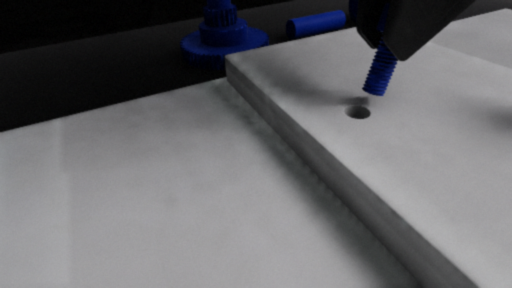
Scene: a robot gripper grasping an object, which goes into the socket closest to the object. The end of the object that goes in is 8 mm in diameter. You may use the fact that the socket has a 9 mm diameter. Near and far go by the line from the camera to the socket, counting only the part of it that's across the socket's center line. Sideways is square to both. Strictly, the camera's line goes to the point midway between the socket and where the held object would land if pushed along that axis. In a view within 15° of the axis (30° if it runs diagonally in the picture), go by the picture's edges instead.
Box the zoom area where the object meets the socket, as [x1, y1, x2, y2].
[290, 40, 410, 160]
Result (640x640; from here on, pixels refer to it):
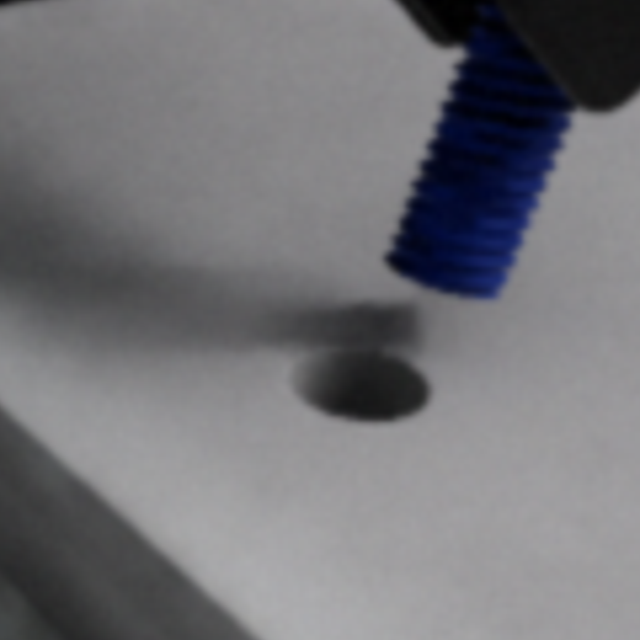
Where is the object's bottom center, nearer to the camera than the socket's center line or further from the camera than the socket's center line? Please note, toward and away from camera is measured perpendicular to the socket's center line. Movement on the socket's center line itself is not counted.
further
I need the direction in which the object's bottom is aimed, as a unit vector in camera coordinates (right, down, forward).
[-0.16, 0.86, 0.49]
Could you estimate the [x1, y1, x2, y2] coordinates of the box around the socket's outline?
[288, 346, 427, 419]
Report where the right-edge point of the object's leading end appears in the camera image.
(503, 294)
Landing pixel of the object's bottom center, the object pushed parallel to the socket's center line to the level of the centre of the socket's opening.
(426, 334)
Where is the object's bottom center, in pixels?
(441, 278)
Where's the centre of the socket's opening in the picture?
(357, 381)
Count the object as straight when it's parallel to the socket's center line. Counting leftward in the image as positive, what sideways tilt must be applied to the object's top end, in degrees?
6°
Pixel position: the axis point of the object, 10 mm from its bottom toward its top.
(498, 132)
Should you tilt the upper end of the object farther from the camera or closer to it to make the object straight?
closer
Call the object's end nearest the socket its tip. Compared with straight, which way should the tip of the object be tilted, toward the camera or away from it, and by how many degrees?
Away from the camera, 13°
